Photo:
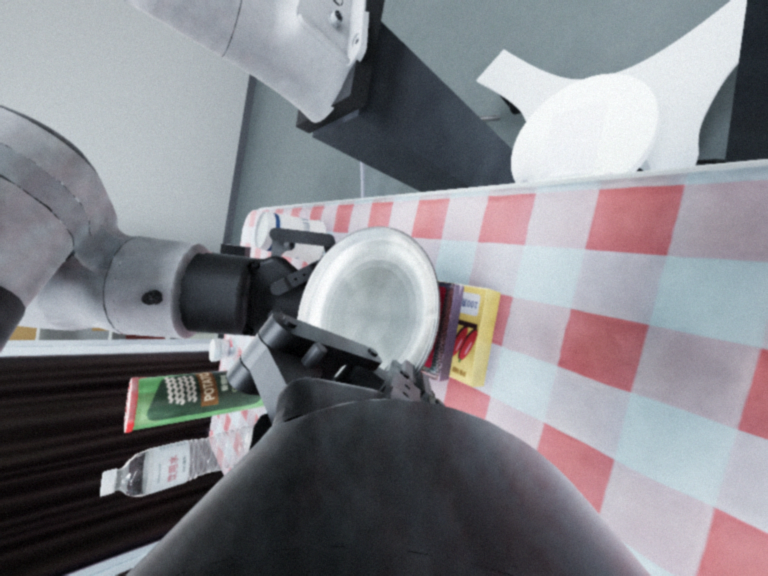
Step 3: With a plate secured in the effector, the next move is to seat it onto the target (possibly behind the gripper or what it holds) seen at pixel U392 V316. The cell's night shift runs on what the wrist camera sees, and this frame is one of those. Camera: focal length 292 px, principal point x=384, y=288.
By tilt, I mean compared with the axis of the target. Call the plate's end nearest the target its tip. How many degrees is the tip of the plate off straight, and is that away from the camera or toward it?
8.6°, away from the camera
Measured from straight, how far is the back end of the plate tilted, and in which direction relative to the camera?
8.6°, toward the camera
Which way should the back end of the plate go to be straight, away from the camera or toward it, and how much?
Away from the camera, 8.6 degrees.
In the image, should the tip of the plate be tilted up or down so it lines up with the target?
up
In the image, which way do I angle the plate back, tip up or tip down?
Tip up
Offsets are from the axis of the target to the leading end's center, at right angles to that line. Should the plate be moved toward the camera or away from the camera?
away from the camera
